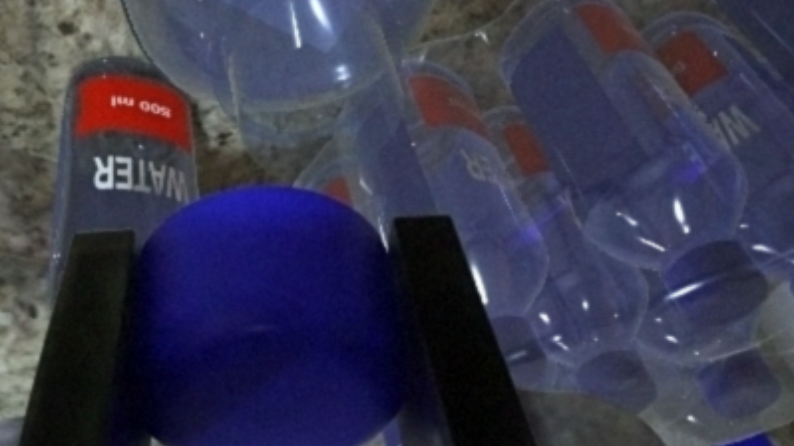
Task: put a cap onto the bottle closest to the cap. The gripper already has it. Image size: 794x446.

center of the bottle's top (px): [319, 117]
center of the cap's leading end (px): [264, 279]
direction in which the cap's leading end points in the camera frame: [-0.07, -0.74, 0.67]
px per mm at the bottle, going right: 6.7
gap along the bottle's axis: 30.5 mm
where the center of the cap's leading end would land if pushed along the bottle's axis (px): [239, 123]
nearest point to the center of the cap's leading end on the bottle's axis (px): [360, 269]
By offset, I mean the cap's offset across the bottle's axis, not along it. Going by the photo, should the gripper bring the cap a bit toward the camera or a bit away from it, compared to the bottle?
A bit away from the camera, 2.0 mm.
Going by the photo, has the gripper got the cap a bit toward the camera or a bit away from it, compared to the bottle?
A bit toward the camera, 2.0 mm.
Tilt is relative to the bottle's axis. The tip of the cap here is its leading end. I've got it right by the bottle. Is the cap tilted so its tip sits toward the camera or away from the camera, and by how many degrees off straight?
Tip away from the camera, 2.7°
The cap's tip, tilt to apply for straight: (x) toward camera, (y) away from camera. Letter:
x
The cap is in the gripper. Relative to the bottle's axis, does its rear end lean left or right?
left
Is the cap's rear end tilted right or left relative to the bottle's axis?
left
